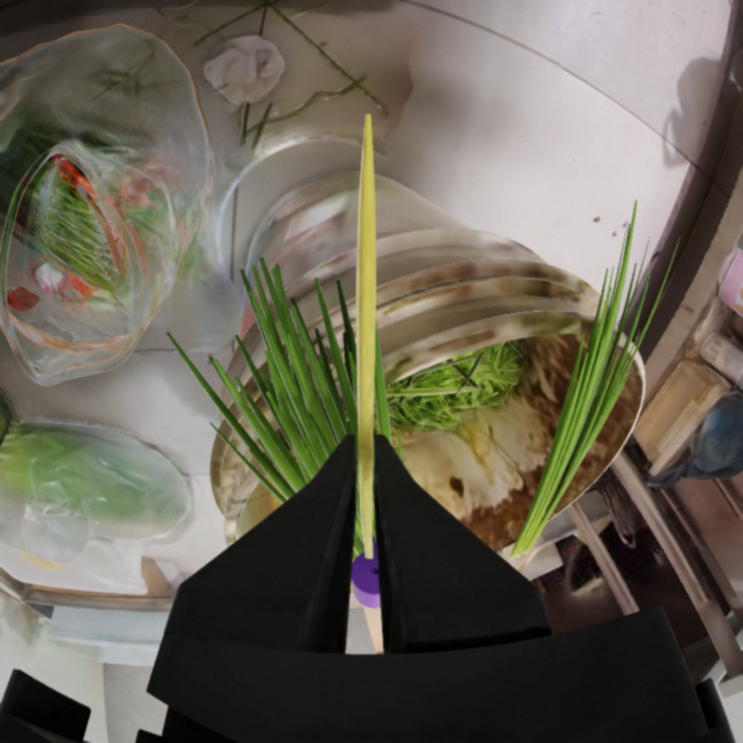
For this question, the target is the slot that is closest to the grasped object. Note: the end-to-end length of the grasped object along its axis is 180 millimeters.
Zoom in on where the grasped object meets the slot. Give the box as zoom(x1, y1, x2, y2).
zoom(340, 500, 440, 600)
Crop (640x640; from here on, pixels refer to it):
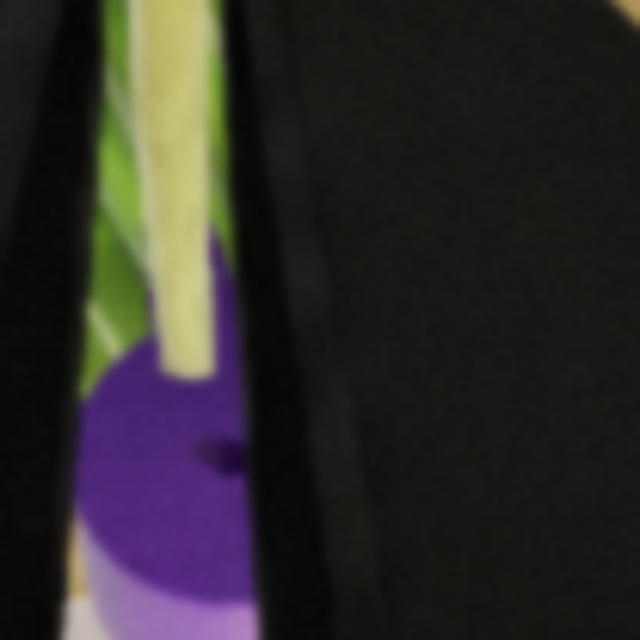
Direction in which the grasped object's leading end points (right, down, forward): [0.00, 0.76, 0.65]
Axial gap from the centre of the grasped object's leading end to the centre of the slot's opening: 5 mm
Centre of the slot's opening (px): [227, 457]
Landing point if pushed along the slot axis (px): [189, 397]
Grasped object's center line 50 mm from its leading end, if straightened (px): [181, 90]
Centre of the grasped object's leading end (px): [188, 376]

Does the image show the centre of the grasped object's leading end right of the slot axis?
No

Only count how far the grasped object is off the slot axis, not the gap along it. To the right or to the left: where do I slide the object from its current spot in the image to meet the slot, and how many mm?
To the right, 3 mm

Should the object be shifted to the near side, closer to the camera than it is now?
Yes

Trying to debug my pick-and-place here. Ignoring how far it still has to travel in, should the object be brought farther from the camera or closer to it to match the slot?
Closer
